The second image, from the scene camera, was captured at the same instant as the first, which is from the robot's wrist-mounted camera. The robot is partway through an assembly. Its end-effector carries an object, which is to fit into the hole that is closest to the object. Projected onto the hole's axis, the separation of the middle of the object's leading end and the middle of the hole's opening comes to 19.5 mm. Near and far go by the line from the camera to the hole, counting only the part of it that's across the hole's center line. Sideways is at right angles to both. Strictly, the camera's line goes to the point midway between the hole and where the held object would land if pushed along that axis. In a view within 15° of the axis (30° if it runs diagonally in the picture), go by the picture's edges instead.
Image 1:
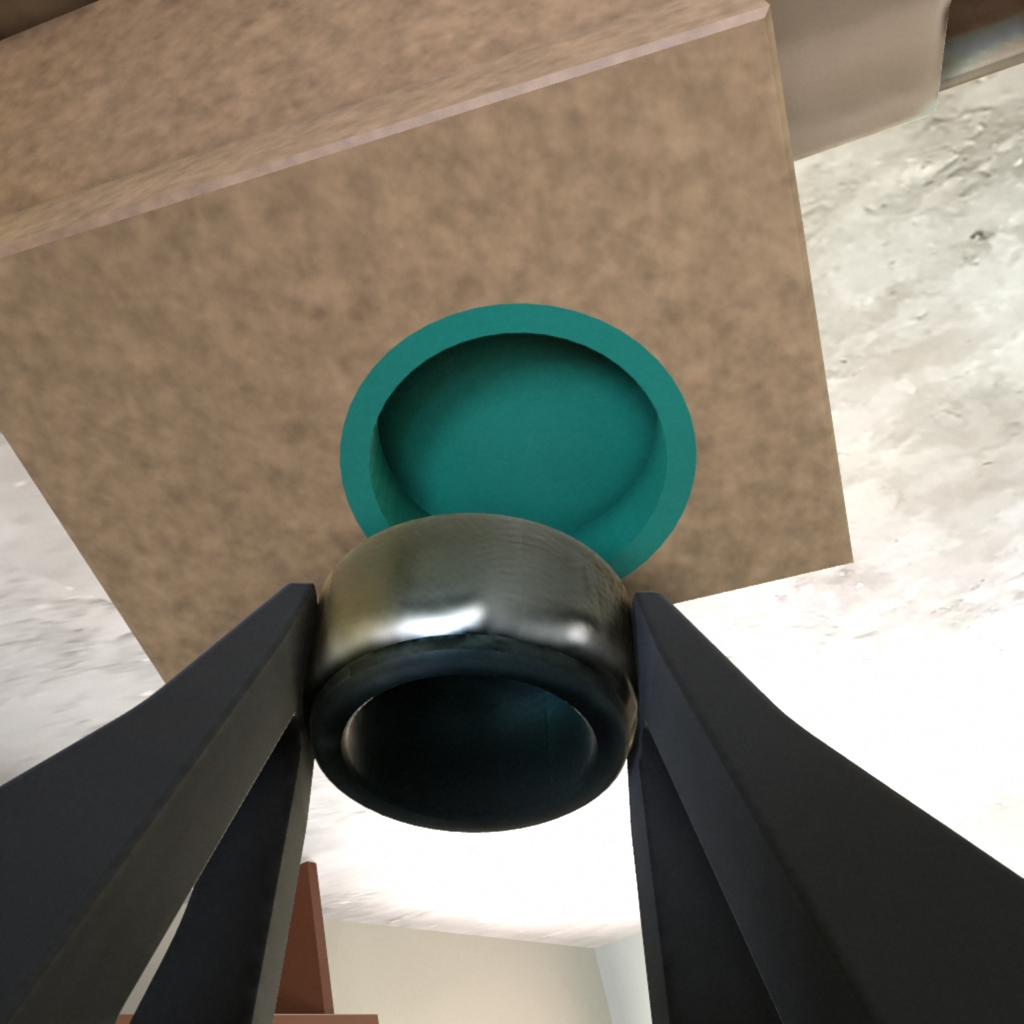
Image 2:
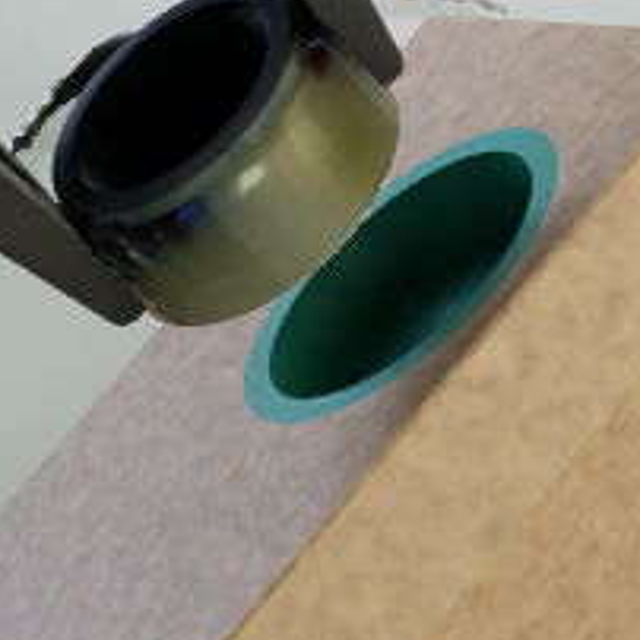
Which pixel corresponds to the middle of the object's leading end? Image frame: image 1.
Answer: [475, 619]
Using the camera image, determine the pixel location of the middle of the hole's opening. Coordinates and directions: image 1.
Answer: [518, 469]
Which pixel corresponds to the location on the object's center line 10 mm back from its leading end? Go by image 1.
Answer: [472, 690]
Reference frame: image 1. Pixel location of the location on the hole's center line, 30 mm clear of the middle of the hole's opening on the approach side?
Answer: [521, 626]
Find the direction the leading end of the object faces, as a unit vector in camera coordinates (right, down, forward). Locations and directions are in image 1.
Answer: [0.01, -0.69, 0.73]
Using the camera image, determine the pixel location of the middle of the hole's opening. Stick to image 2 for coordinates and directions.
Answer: [399, 273]
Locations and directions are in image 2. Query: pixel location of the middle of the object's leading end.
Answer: [271, 201]
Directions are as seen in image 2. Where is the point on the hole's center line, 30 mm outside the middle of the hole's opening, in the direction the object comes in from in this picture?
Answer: [224, 83]
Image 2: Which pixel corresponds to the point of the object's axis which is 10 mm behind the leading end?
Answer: [215, 142]
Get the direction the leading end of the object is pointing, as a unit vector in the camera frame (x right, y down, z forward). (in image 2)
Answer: [0.56, 0.63, 0.54]
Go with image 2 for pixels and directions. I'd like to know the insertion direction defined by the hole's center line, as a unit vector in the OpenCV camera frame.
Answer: [0.61, 0.69, 0.39]
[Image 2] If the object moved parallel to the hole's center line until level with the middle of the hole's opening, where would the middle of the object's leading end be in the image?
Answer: [385, 324]
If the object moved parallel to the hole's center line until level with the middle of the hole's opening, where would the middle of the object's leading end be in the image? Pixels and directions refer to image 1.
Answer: [478, 522]
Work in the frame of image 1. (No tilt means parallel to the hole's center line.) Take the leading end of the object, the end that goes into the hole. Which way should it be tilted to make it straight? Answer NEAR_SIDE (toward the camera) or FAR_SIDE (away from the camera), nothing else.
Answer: FAR_SIDE
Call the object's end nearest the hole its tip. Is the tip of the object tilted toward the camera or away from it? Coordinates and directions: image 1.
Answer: toward
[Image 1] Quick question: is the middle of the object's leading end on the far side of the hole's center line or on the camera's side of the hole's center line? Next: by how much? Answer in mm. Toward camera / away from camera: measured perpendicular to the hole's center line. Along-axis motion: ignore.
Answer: 8 mm to the far side
